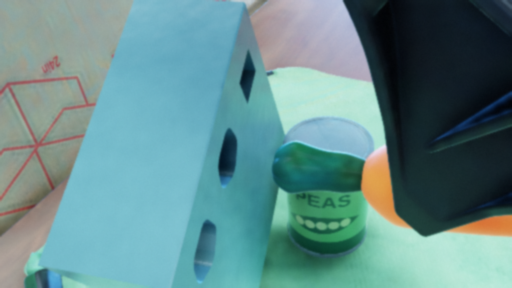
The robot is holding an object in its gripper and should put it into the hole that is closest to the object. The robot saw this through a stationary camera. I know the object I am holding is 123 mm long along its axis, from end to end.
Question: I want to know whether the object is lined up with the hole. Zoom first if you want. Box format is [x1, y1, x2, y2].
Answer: [170, 10, 440, 280]
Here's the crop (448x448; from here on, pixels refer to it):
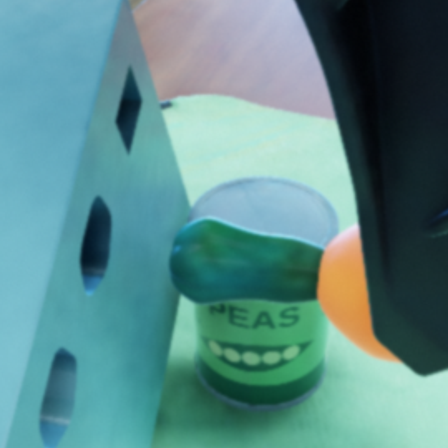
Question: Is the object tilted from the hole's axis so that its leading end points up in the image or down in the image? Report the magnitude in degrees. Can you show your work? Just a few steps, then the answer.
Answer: Leading end at [174, 257]
30 mm back along its center line: [322, 273]
If it were straight, that would be at [322, 275]
The difference has a component of 2.3 px up in the image
At about 5.11 px/mm, that's 2.3 / 5.11 = 0.5 mm
Its tail end leans asin(0.5 / 30) = 1° that way, so its leading end points down in the image
Answer: 1 degree down
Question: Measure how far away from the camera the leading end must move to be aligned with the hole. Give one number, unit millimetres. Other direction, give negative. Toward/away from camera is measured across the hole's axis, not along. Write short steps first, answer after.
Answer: Leading end at [174, 257], hole at [96, 244]
Gap along the axis ≈ 16.9 mm
Pushed straight in, it lands at [95, 247]
Its miss has a component of 0.5 px towards the camera
Scale that way ≈ 1.4 px/mm
Offset = 0.5 / 1.4 = 0.4 mm
Answer: 0.4
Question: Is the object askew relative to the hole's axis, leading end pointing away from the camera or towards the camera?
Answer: Away
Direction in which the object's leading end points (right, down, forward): [-0.95, -0.09, 0.30]
